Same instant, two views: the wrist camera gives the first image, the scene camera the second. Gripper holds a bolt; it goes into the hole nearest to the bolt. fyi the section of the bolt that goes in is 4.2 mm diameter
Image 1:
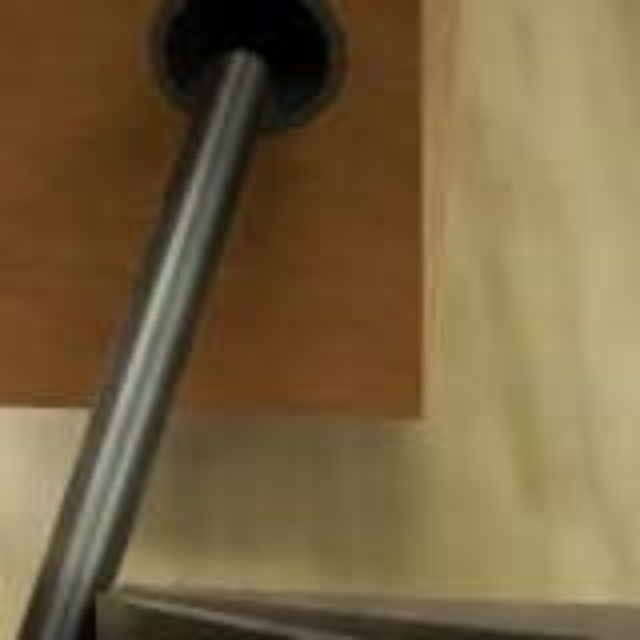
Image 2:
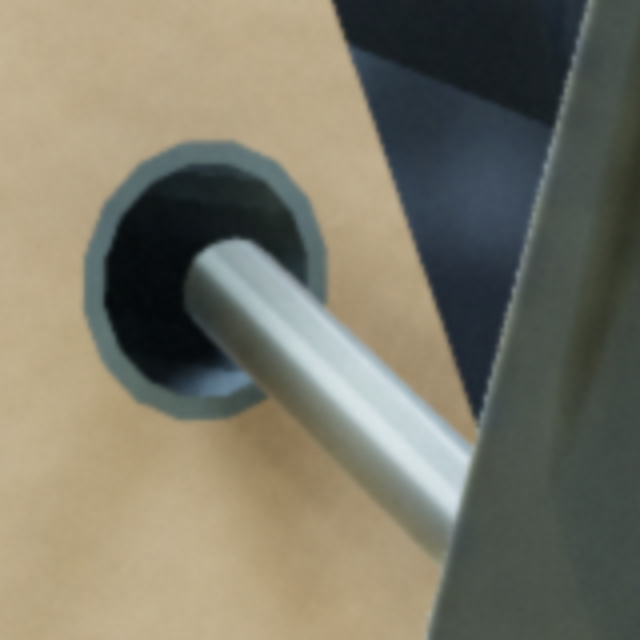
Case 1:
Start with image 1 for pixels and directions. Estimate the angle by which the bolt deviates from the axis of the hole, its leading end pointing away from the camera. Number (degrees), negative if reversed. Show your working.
If it were straight, the bolt would be seen about 38° from end-on
It's seen about 57° from end-on
Its tail end leans 57 - 38 = 19° away from the camera, so its leading end points toward the camera
Answer: -19

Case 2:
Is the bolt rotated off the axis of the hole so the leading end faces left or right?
right

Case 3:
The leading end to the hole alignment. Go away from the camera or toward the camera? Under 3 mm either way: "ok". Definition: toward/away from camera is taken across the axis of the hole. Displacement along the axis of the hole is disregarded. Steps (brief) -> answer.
Image 1: leading end at [244, 65], hole at [246, 57]
Image 2: leading end at [218, 275], hole at [207, 280]
Let g be the gap along the axis, d the offset away from image 1's camera, and s the offset to the right in image 1
s ≈ 0.0 mm
In image 1 it looks 0.5 mm out along the axis: 0.61 g + 0.8 d = 0.5
In image 2 it looks -0.3 mm across the axis (down is positive): 0.97 d - 0.24 s = -0.3
Solving: g = 1.2 mm, d = -0.3 mm
Answer: ok
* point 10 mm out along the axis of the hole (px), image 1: [220, 166]
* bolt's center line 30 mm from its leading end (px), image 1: [96, 519]
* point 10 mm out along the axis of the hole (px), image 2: [321, 297]
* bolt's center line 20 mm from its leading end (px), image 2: [423, 475]
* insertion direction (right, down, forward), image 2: [-0.49, 0.06, 0.87]
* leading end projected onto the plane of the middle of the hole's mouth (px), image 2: [206, 273]
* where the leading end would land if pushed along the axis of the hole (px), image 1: [246, 53]
